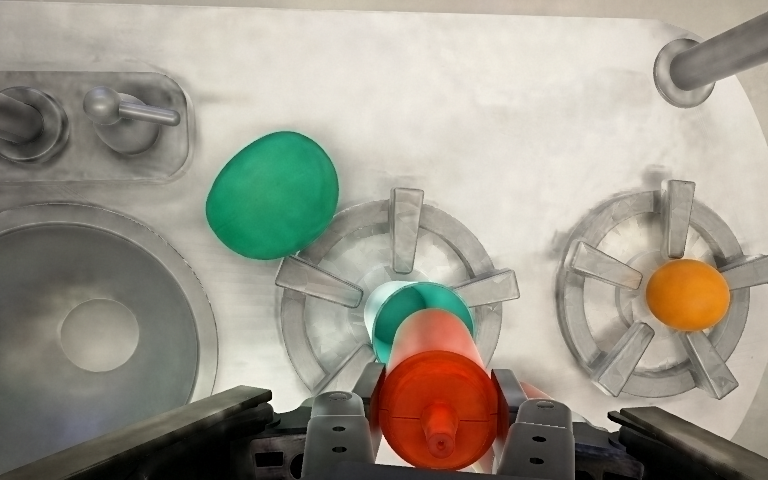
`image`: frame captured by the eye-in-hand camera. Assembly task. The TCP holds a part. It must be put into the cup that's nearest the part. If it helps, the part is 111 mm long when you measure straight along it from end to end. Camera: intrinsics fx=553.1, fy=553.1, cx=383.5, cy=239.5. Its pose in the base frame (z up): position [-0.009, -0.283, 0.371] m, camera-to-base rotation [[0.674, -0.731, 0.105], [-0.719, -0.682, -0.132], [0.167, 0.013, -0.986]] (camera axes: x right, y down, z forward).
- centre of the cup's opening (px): (424, 335)
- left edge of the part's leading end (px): (393, 346)
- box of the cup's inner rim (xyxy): [374, 284, 473, 385]
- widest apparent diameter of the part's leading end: 80 px
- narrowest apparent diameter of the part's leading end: 78 px
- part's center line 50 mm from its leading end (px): (435, 378)
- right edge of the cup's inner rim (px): (473, 333)
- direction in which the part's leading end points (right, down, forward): [0.07, -0.02, 1.00]
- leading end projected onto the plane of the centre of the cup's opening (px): (427, 342)
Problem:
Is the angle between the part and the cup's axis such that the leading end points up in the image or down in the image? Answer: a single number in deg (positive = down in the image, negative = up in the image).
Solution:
-1
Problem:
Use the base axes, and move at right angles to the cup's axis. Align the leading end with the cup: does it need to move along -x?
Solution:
no
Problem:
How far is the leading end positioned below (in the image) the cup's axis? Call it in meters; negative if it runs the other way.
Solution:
+0.004
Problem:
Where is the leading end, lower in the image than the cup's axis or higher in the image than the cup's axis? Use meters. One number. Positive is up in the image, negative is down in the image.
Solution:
-0.004
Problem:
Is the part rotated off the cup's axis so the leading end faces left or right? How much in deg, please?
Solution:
right, 14°
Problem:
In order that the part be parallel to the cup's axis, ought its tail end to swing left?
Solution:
no
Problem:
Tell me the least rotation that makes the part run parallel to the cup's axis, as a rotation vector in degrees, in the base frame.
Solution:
[10, 10, 0]
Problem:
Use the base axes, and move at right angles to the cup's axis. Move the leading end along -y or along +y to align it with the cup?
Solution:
+y
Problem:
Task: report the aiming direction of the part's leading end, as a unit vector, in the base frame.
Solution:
[0.17, -0.16, -0.97]
